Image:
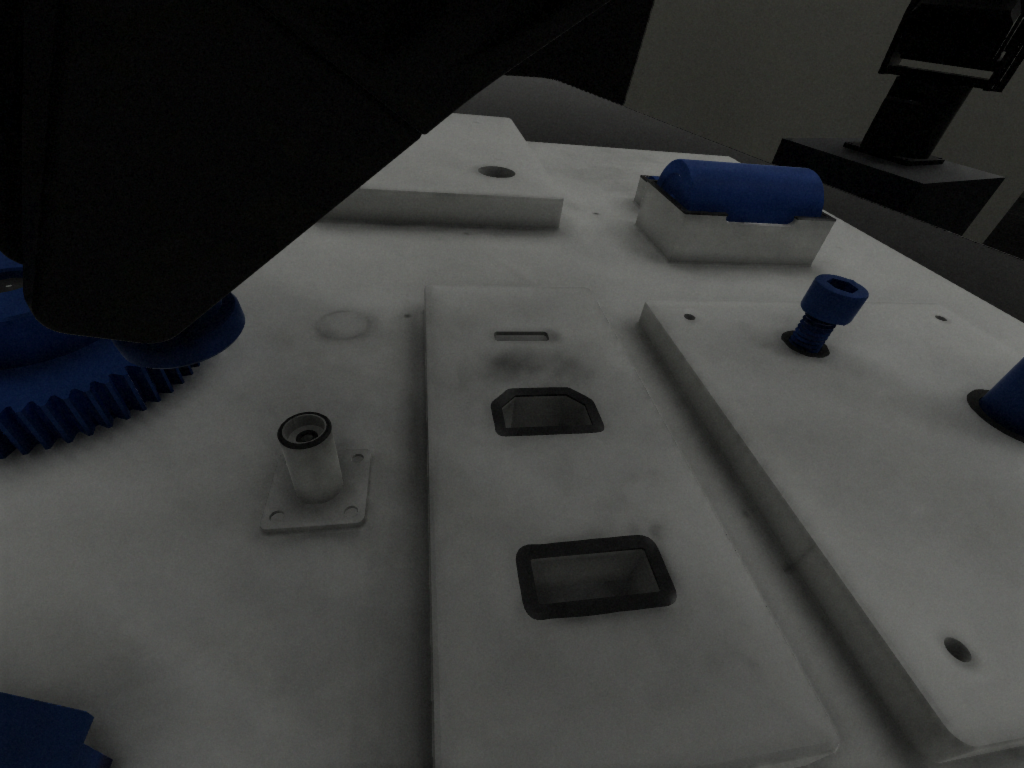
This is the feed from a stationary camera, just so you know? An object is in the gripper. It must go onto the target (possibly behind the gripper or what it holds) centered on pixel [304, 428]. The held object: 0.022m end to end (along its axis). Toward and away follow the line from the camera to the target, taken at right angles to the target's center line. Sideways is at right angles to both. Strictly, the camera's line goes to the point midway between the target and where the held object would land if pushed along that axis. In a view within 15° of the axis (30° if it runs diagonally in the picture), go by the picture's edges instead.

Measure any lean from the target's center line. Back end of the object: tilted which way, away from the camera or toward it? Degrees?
Toward the camera, 2°
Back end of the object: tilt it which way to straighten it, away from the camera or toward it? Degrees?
Away from the camera, 2°
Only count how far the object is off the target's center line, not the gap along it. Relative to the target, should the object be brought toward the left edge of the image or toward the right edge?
It should be brought toward the right edge.
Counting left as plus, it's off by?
10.4 mm
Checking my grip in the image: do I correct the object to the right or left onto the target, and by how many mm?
Right, 10.4 mm
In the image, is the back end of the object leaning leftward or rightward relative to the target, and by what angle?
Leftward, 5°
